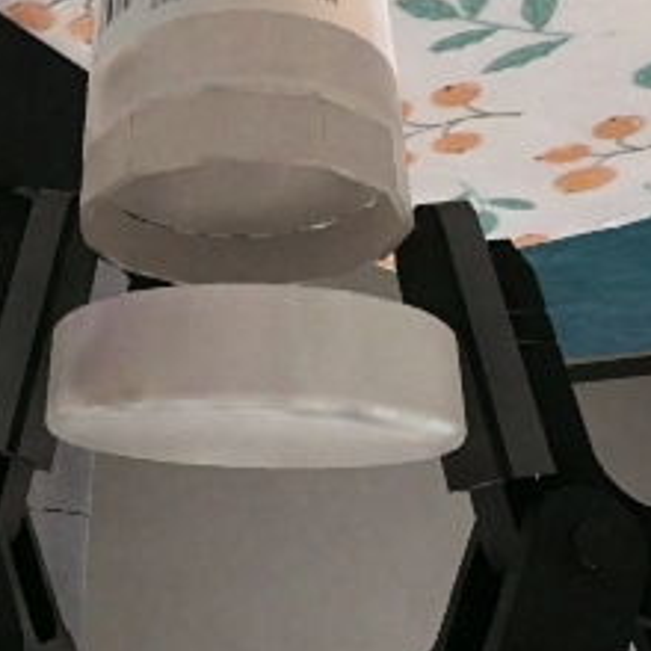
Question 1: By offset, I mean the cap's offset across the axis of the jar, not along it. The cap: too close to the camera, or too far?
Too far

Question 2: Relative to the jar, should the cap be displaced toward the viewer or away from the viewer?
Toward the viewer

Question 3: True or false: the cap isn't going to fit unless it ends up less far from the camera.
True

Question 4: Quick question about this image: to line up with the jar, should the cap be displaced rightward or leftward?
It should be displaced leftward.
